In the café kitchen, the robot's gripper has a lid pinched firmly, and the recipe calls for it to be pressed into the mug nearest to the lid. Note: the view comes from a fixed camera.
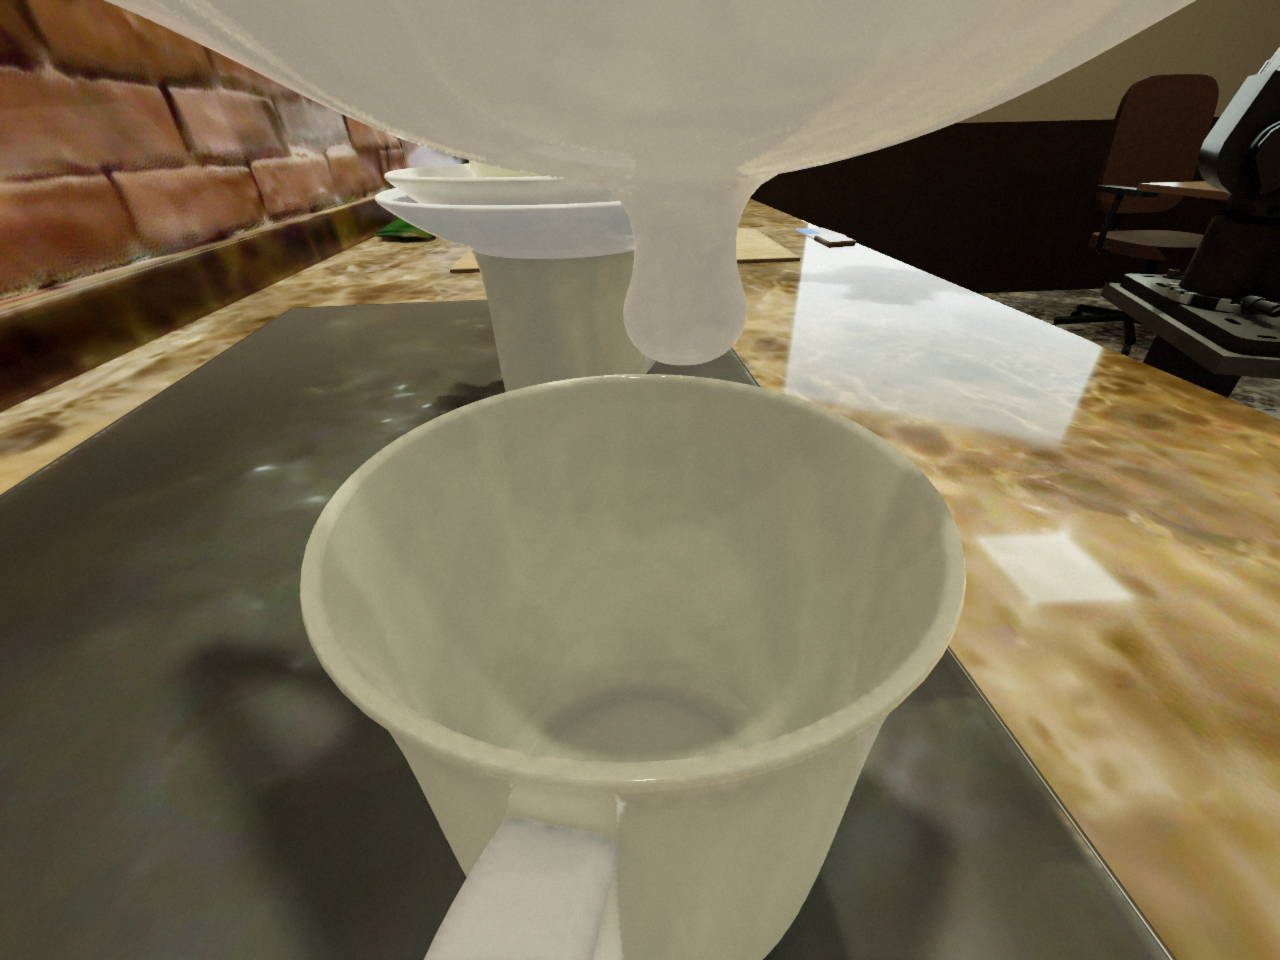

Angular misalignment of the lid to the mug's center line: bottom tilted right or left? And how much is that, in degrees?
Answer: Right, 1 degree

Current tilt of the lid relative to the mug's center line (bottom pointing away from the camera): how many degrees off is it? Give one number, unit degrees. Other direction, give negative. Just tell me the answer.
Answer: 1

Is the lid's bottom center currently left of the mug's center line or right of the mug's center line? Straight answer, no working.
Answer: Right

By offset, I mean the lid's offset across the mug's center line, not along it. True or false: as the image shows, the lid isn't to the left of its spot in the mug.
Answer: True

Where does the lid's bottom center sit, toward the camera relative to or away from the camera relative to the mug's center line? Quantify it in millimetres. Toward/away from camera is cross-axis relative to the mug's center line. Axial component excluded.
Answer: Toward, 1.1 mm

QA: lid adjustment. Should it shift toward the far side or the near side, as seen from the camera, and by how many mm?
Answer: Far side, 1.1 mm
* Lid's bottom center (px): [684, 358]
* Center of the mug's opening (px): [632, 484]
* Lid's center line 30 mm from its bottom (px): [685, 57]
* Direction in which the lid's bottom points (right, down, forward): [0.04, 0.84, 0.55]
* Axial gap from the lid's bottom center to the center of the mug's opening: 19.8 mm
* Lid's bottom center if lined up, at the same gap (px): [627, 355]
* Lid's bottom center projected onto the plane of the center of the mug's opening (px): [681, 488]
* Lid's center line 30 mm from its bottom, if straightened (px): [692, 57]
